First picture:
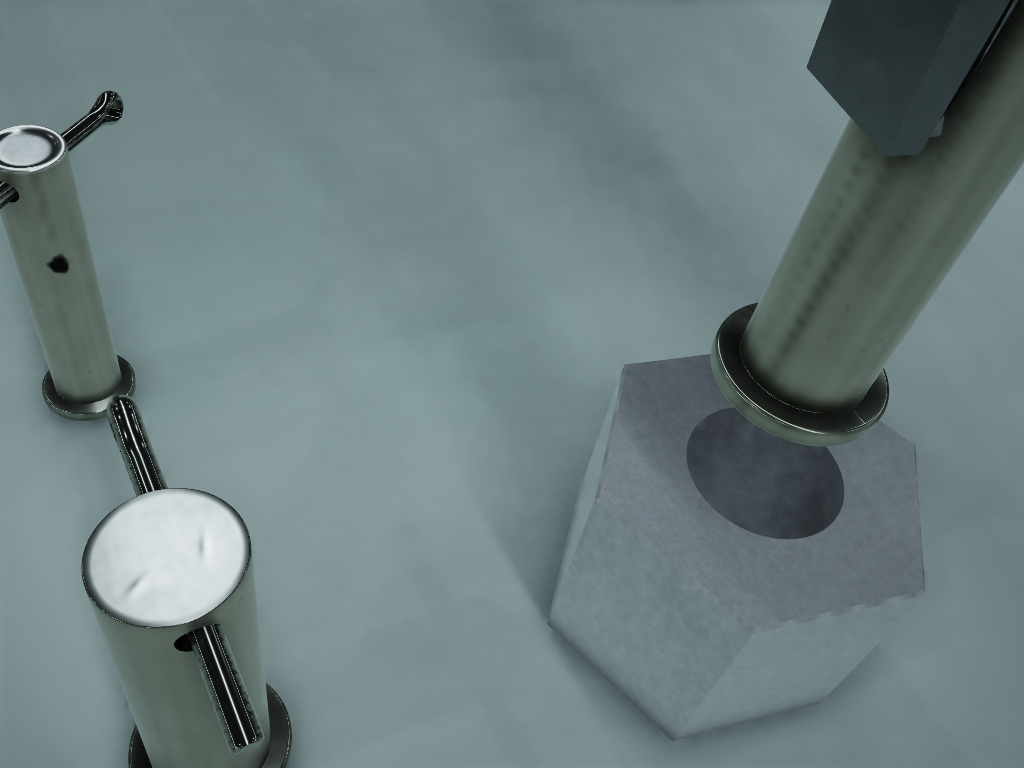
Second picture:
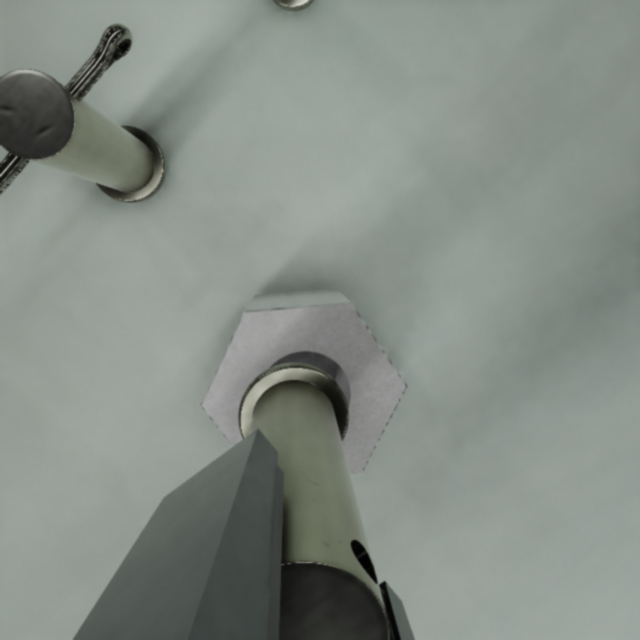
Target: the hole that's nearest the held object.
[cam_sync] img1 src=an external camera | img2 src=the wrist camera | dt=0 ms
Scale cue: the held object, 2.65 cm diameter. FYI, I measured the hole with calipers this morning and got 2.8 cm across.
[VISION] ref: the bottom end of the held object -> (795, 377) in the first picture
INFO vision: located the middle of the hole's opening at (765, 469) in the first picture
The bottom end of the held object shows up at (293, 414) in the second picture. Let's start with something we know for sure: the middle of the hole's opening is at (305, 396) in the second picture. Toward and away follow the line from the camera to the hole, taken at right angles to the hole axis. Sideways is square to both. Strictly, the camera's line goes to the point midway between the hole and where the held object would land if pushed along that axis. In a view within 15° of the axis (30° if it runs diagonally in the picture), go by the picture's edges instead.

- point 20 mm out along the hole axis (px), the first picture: (809, 395)
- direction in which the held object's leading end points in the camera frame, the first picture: [-0.16, 0.64, 0.75]
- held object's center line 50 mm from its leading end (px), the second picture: (296, 550)
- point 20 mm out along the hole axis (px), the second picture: (308, 420)
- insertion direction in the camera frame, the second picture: [-0.07, -0.16, 0.98]
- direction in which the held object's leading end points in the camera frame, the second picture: [-0.06, -0.17, 0.98]
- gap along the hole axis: 26.1 mm
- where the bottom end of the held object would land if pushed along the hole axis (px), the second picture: (292, 382)
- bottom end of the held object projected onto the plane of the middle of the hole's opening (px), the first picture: (738, 477)
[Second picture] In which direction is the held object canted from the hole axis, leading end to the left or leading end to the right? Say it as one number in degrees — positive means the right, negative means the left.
0
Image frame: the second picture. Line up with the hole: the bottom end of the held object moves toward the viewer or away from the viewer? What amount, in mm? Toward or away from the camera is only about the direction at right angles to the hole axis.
away, 4.5 mm
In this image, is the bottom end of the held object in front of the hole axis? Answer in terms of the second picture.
yes
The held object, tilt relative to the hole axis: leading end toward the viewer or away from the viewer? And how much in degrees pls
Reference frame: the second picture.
toward, 1 deg
